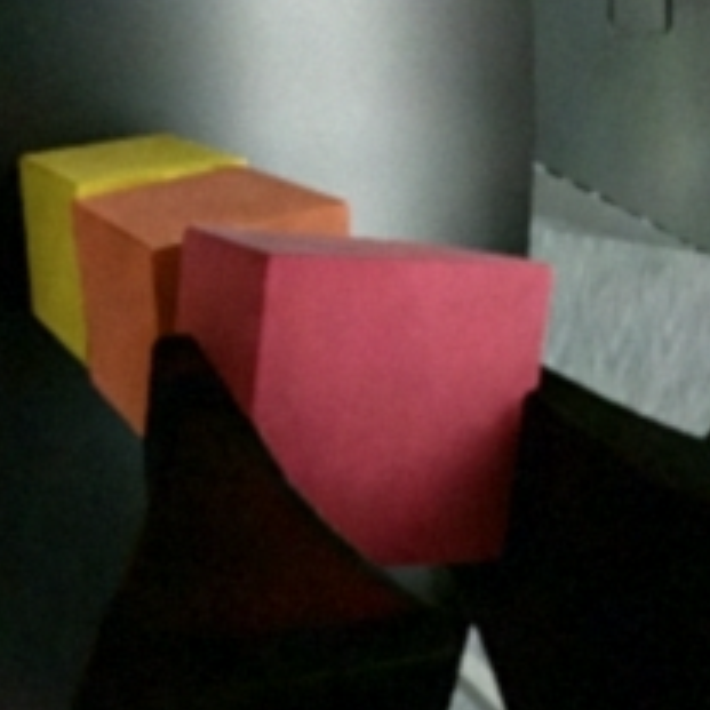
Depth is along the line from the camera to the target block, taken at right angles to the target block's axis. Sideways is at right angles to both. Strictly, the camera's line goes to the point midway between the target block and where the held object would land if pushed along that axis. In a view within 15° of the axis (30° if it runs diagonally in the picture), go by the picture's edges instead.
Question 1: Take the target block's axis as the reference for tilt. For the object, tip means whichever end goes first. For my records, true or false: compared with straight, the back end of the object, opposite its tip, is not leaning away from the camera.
True

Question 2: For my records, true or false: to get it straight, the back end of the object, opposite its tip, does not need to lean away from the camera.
False

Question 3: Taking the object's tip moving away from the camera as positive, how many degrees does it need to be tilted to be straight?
-15°

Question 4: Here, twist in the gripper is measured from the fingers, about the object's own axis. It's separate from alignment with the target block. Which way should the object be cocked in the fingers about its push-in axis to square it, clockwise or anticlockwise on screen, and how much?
anticlockwise, 6°

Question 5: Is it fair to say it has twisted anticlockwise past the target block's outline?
No

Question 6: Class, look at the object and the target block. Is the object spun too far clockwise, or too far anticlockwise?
clockwise
